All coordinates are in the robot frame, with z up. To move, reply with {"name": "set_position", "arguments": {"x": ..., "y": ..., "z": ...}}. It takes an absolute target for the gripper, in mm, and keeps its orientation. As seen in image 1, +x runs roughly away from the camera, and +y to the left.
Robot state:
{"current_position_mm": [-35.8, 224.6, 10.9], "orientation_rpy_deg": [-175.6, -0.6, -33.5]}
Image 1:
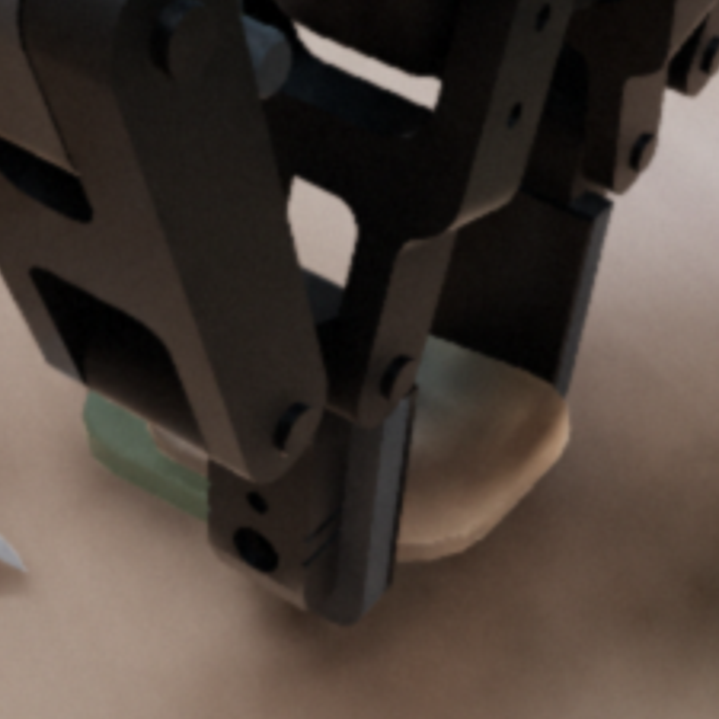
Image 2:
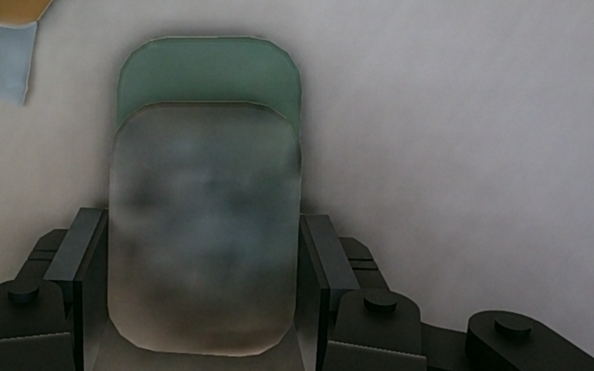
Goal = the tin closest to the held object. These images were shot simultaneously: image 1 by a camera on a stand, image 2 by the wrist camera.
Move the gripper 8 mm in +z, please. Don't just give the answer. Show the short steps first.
Now at [-35.8, 224.6, 10.9]
Move by [0.0, 0.0, 8.0]
x: -35.8 + 0.0 = -35.8
y: 224.6 + 0.0 = 224.6
z: 10.9 + 8.0 = 18.9
Final answer: {"name": "set_position", "arguments": {"x": -35.8, "y": 224.6, "z": 18.9}}

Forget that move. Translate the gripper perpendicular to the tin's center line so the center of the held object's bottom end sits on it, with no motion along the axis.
{"name": "set_position", "arguments": {"x": -28.4, "y": 235.0, "z": 10.9}}
